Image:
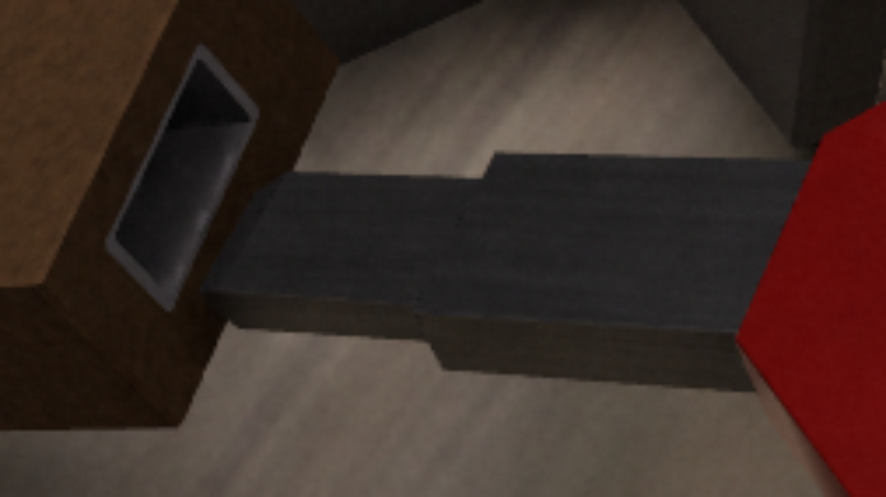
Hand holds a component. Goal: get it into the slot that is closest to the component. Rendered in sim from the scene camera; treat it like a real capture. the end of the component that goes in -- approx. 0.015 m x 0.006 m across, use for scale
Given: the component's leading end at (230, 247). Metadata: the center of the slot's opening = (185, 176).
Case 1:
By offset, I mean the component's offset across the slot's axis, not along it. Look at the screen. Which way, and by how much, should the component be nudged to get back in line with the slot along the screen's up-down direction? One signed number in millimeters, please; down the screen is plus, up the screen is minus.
-5.3 mm
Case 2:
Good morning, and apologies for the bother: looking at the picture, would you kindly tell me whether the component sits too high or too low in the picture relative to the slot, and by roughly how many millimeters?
Too low, by 5.3 mm
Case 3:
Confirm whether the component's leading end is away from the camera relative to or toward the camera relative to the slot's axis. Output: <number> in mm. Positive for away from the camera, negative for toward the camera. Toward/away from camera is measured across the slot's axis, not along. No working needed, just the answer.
2.0
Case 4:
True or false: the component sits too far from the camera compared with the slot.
True
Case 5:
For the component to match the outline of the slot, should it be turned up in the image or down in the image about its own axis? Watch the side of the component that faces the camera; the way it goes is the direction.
down
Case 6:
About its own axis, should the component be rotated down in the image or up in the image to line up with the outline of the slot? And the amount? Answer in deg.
down, 6.6 degrees
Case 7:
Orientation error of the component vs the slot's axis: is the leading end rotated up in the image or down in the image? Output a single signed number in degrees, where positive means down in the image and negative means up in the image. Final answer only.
-5.4
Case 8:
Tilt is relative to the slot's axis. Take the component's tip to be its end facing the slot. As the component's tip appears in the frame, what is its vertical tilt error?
Tip tilted up
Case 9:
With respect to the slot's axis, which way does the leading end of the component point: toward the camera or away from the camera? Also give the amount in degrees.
toward, 4.5 degrees
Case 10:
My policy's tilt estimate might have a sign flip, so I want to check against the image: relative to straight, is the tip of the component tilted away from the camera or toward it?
The tip is tilted toward the camera.
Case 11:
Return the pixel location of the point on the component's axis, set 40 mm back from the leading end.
(743, 273)
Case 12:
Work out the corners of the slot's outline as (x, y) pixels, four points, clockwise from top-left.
(198, 56), (252, 118), (171, 298), (113, 237)
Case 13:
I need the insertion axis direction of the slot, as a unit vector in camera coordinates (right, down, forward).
[-0.79, 0.05, 0.61]
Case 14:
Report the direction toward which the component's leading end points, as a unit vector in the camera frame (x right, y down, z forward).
[-0.84, -0.04, 0.54]
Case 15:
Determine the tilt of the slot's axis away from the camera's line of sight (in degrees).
48.9 degrees
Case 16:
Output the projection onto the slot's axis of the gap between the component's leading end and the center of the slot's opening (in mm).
2.0 mm
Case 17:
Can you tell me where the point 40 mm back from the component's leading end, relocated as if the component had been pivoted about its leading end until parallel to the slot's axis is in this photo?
(718, 215)
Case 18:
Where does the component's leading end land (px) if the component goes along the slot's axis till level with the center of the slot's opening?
(209, 249)
